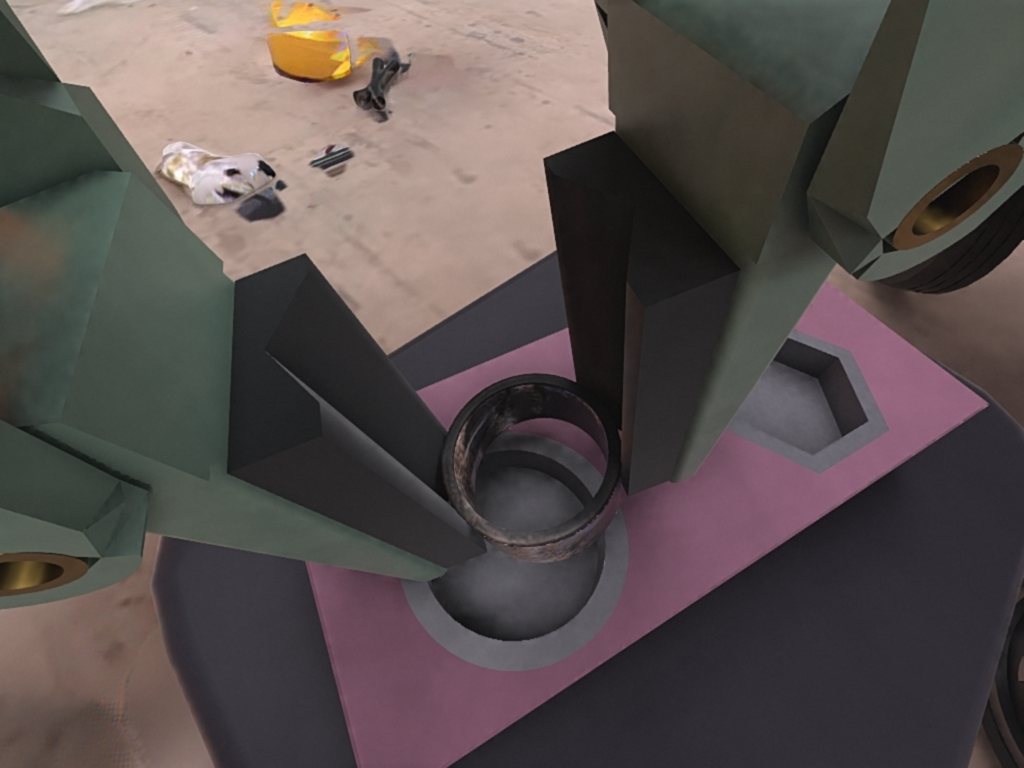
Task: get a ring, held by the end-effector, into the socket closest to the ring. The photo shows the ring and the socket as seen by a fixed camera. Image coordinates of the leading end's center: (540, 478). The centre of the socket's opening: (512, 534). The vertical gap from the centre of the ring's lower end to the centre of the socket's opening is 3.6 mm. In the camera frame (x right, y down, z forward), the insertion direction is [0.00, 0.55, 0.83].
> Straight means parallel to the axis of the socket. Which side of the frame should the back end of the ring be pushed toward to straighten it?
Right
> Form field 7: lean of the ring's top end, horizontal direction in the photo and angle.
Left, 11°
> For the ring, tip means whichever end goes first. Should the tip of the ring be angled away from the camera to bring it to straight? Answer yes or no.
no
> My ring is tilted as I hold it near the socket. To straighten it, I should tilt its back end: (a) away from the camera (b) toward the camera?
a
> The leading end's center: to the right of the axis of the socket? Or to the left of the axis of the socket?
right
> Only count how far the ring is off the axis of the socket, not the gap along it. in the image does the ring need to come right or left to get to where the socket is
left
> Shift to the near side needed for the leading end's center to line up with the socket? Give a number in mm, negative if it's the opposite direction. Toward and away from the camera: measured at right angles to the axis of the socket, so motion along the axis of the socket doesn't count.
9.7
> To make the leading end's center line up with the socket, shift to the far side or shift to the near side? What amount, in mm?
9.7 mm to the near side
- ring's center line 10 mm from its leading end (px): (532, 460)
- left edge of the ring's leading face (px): (465, 476)
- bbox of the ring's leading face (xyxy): [464, 408, 621, 562]
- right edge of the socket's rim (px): (605, 543)
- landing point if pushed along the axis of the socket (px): (539, 485)
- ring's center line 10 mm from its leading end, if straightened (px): (543, 456)
